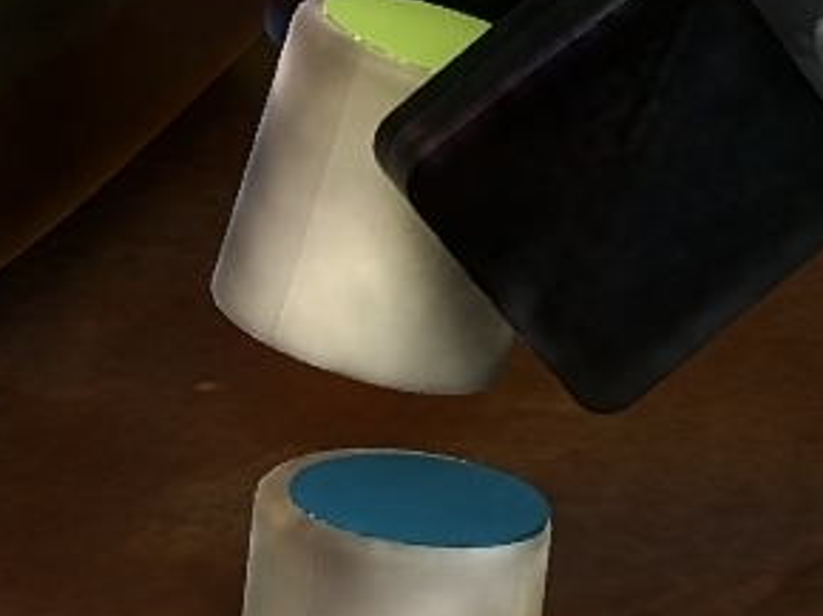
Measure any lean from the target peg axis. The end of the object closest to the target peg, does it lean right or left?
It leans left.

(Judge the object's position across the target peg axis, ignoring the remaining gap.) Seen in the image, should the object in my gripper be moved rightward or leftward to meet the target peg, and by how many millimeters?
Rightward, 4.0 mm

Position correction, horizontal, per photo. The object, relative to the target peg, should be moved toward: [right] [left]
Right

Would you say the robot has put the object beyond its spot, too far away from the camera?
No

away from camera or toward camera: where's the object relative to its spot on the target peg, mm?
toward camera, 3.5 mm

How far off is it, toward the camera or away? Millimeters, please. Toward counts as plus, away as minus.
+3.5 mm

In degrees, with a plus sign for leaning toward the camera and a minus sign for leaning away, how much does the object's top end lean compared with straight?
-3°
